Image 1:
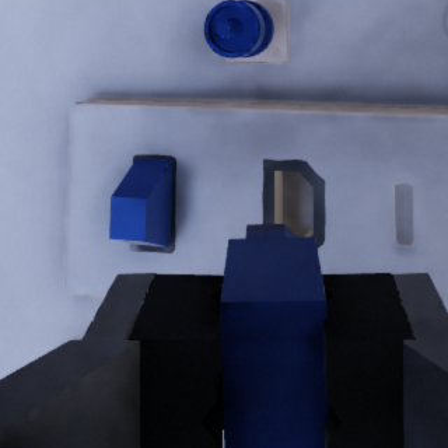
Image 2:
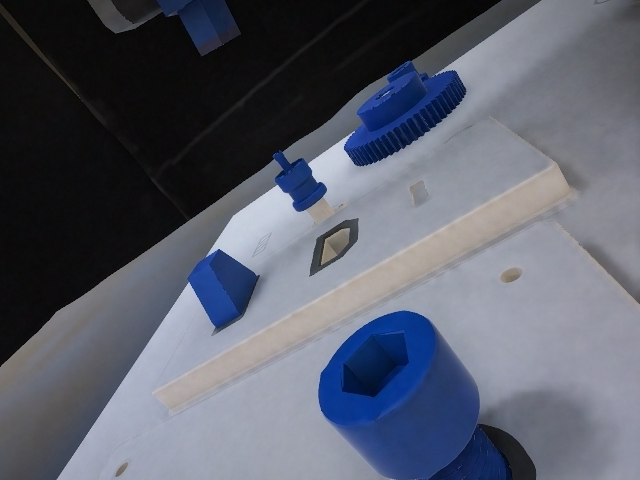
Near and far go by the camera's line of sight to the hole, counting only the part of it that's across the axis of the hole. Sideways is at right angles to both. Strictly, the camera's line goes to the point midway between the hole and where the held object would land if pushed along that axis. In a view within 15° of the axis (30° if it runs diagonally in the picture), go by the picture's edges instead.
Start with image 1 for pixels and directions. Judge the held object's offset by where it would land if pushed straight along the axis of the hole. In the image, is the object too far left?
No
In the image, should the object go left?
Yes
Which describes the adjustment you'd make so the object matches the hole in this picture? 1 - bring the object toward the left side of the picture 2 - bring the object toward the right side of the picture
1
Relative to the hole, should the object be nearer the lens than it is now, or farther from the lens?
Farther
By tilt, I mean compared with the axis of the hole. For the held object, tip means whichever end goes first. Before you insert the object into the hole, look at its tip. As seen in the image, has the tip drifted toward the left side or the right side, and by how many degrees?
The left side, 13 degrees
